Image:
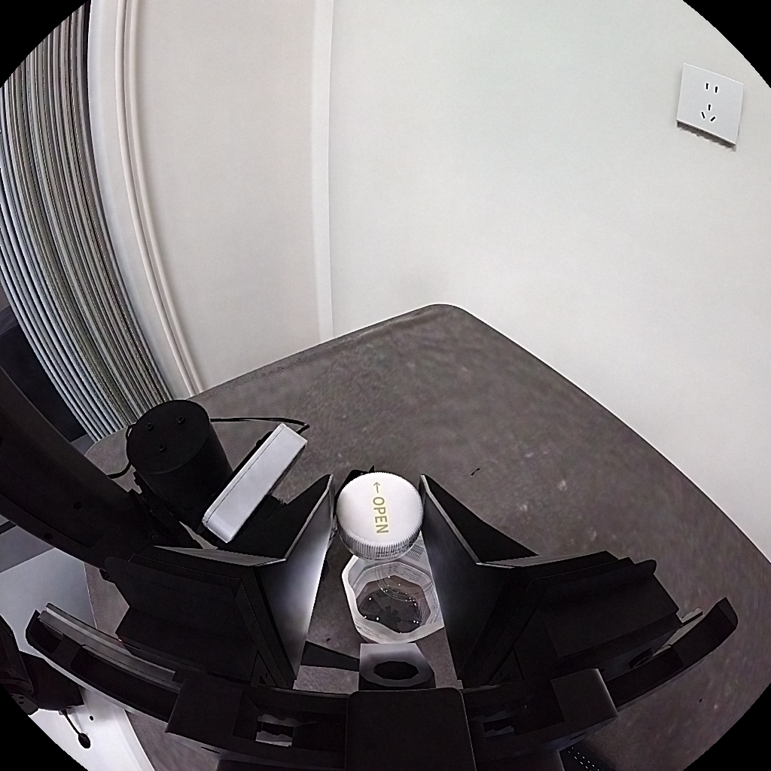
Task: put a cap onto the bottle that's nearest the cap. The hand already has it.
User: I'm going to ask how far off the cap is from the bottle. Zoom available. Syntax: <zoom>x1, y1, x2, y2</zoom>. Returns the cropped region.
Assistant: <zoom>280, 460, 510, 690</zoom>
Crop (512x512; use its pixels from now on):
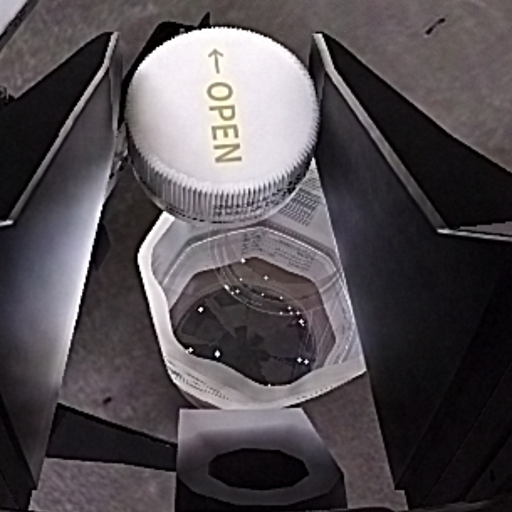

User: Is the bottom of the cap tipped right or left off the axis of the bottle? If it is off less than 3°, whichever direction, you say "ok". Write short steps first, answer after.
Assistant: Bottom at (219, 147)
10 mm back along its center line: (222, 119)
If it were straight, that would be at (220, 122)
The difference has a component of 1.0 px right
At about 6.44 px/mm, that's 1.0 / 6.44 = 0.2 mm
Its top leans asin(0.2 / 10) = 1° that way, so its bottom points left
So: ok

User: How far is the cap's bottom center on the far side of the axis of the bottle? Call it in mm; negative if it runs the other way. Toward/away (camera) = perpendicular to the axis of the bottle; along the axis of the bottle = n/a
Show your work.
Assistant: Bottom at (219, 147), bottle at (293, 220)
Gap along the axis ≈ 17.3 mm
Pushed straight on, it lands at (218, 182)
Its miss has a component of 26.1 px farther from the camera
Scale that way ≈ 4.96 px/mm
Offset = 26.1 / 4.96 = 5.3 mm
So: 5.3
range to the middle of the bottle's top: 14.2 cm
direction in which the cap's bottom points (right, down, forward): [-0.06, 0.77, 0.64]
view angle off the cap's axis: 26°
